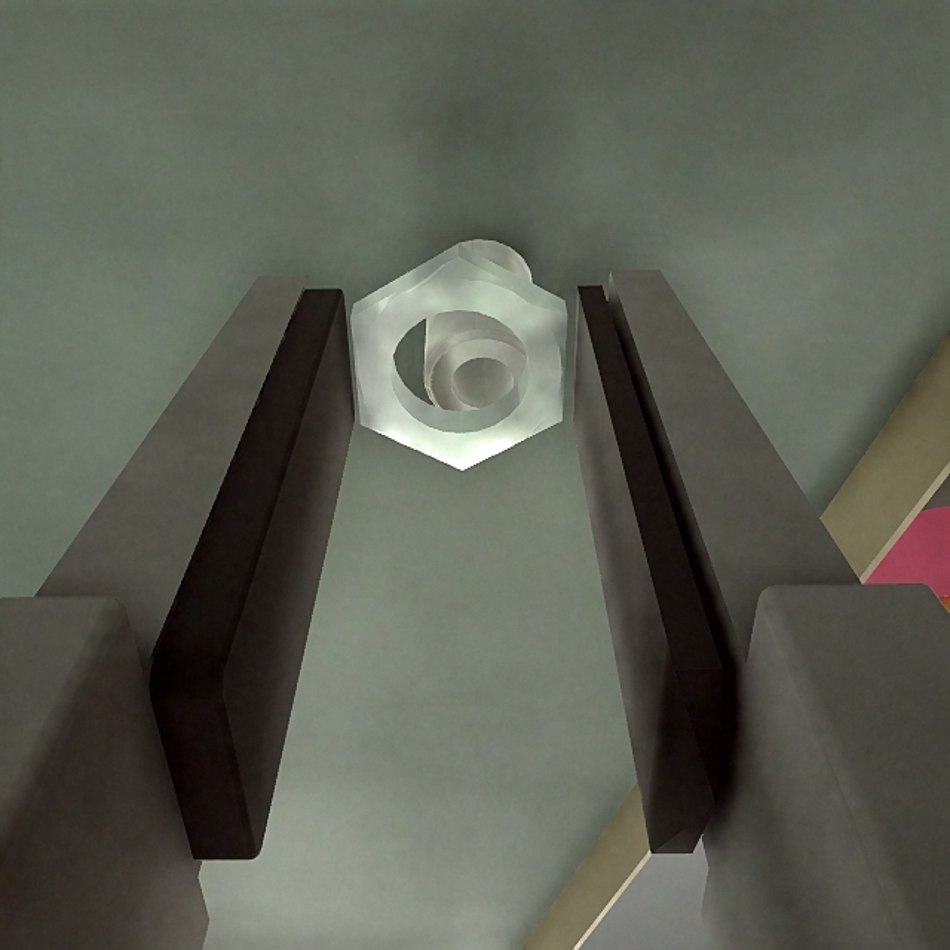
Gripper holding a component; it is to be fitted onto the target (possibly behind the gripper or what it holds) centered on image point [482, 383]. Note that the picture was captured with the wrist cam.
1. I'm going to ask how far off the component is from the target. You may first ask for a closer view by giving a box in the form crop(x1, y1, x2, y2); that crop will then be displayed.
crop(240, 110, 680, 550)
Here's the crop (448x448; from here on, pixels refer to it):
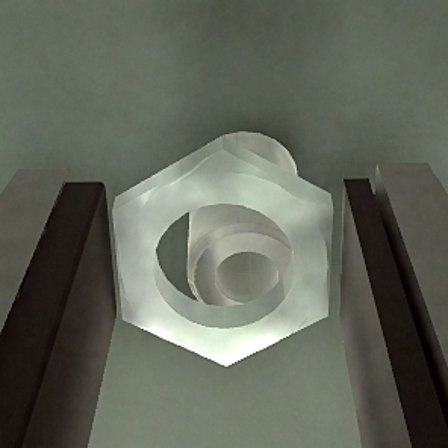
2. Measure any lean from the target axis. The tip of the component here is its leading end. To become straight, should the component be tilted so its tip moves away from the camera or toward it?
It should be tilted so its tip moves toward the camera.
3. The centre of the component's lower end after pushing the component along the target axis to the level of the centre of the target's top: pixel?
(224, 217)
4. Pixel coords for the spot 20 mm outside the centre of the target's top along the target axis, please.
(250, 433)
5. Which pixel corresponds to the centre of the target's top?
(246, 277)
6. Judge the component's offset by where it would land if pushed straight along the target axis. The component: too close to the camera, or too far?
Too close
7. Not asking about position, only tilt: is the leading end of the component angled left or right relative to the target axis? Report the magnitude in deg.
0°
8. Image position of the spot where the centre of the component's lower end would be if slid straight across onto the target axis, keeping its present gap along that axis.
(247, 308)
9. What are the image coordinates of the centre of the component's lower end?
(224, 247)
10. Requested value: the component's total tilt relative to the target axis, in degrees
7
